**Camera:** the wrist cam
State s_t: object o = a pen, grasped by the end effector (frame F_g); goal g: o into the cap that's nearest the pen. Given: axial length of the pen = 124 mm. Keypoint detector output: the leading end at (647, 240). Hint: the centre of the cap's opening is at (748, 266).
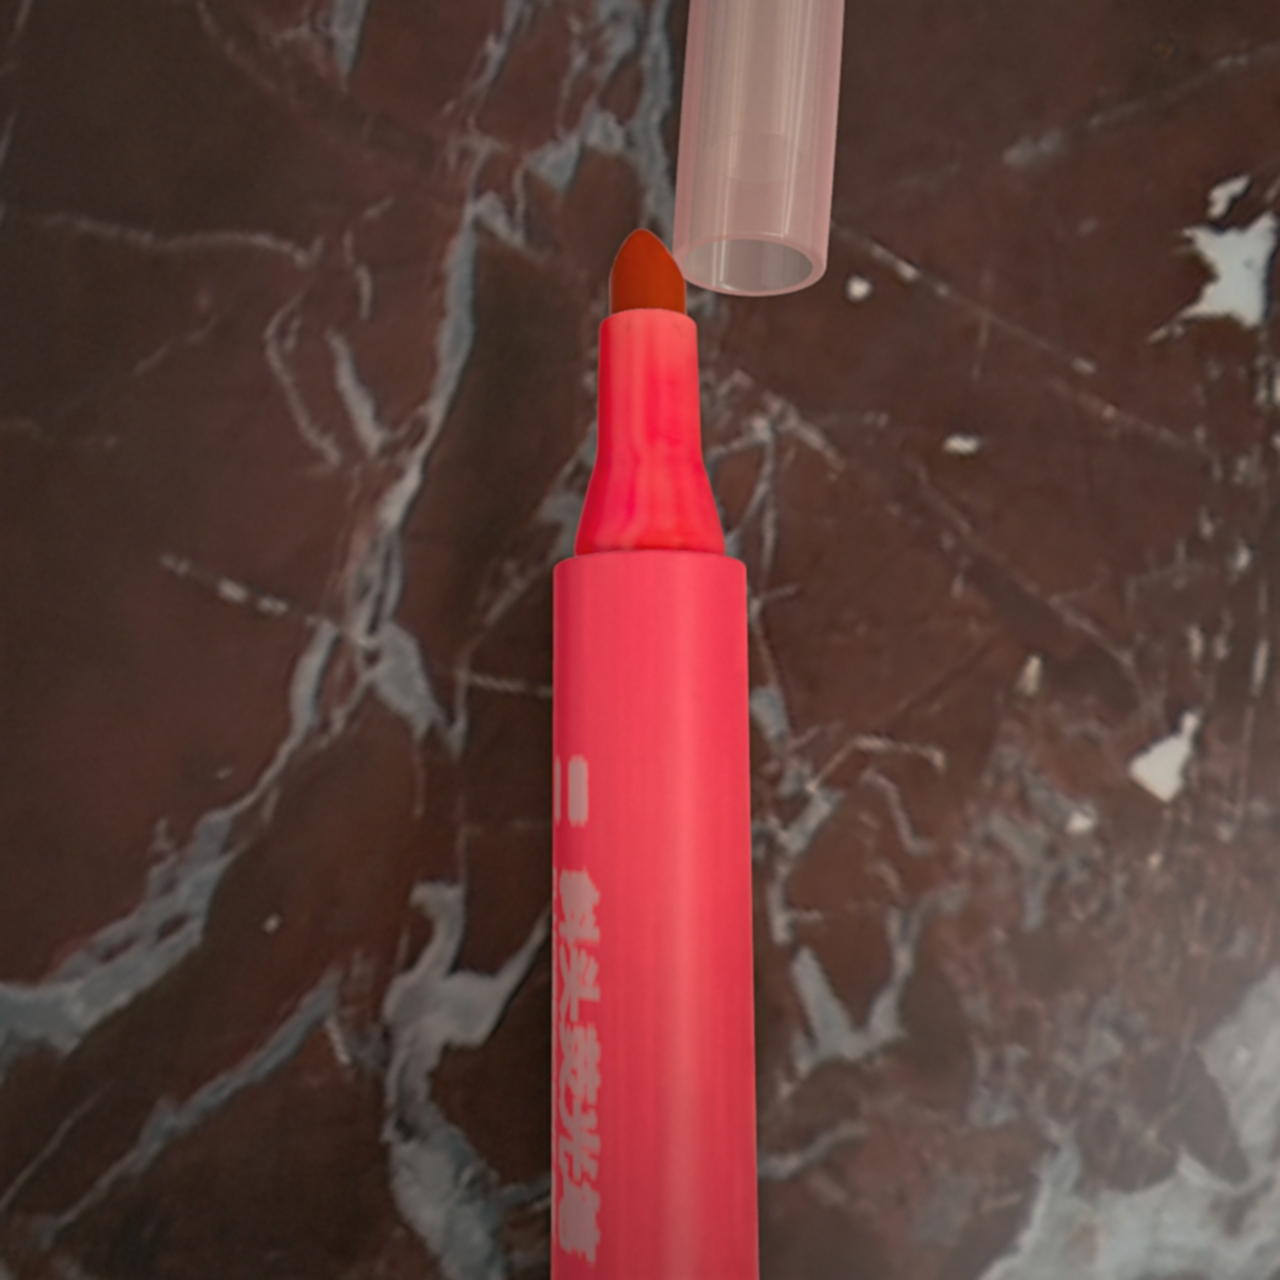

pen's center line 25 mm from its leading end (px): (649, 551)
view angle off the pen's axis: 66°
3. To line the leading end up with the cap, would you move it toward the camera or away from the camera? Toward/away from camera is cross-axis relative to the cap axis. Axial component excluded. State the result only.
away
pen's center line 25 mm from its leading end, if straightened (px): (622, 551)
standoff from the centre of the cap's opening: 5.4 mm
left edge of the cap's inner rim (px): (687, 262)
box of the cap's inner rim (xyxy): [687, 240, 808, 290]
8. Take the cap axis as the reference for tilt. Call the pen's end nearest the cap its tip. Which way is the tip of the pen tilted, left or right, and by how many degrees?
Left, 5 degrees
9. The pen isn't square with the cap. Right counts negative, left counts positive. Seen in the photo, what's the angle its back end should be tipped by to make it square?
5°
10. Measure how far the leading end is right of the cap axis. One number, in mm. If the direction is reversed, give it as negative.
-8.8
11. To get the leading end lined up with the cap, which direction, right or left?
right
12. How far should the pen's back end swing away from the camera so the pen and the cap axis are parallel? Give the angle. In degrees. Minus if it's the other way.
0
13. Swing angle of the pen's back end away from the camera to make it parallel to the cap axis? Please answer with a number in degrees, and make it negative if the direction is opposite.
0
